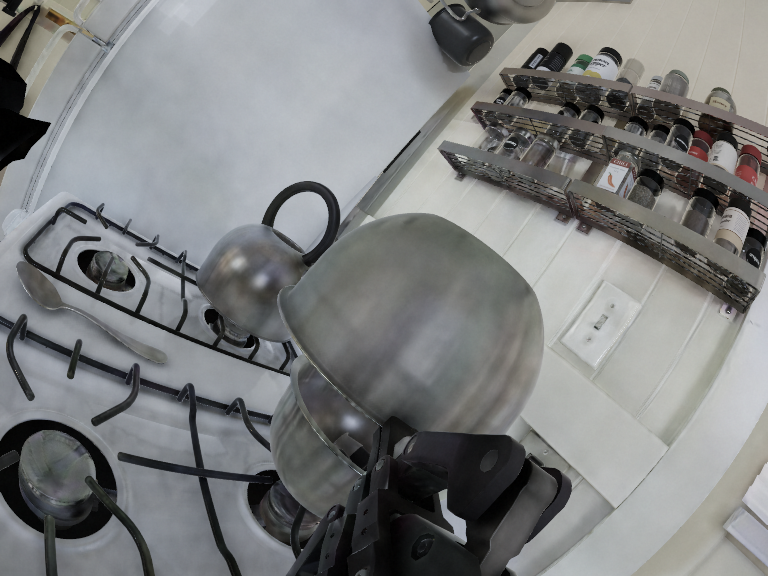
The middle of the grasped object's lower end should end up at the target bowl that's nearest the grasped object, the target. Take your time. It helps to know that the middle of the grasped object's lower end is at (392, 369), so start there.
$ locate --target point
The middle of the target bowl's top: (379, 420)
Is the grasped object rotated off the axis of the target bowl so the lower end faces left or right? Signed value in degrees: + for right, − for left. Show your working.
Lower end at (392, 369)
50 mm back along its center line: (431, 321)
If it were straight, that would be at (431, 322)
The difference has a component of 0.5 px left
At about 1.27 px/mm, that's 0.5 / 1.27 = 0.4 mm
Its back end leans asin(0.4 / 50) = 0° that way
=> 0
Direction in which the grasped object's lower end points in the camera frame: [-0.61, 0.79, 0.08]
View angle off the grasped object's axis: 75 deg
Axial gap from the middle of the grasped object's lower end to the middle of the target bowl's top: 44.6 mm
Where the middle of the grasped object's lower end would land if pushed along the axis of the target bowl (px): (358, 408)
